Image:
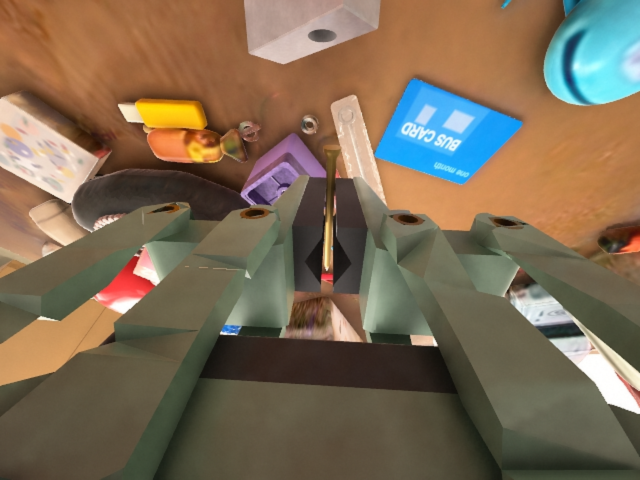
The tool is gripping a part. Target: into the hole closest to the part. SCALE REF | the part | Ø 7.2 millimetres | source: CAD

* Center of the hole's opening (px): (322, 36)
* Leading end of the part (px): (332, 147)
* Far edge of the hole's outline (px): (322, 42)
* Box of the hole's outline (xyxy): [307, 29, 336, 42]
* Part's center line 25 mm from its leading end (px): (329, 204)
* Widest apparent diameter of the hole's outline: 29 px
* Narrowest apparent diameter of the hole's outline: 13 px
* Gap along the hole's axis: 35.1 mm
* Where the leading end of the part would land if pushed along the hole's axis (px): (335, 32)
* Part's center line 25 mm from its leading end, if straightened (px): (330, 210)
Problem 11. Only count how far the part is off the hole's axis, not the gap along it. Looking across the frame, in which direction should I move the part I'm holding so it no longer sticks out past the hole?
To the left.
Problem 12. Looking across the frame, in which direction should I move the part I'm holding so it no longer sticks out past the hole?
To the left.
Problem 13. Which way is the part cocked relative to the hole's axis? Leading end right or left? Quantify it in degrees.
Right, 1°
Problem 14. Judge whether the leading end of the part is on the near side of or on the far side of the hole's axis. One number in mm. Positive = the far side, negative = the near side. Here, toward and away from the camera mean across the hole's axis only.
-3.1
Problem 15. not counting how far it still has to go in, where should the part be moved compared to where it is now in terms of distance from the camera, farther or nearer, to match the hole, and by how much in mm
farther, 3.1 mm
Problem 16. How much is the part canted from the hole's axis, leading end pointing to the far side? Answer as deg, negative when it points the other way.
-16
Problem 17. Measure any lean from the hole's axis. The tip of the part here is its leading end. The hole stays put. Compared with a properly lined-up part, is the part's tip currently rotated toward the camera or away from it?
The tip is rotated 16° toward the camera.
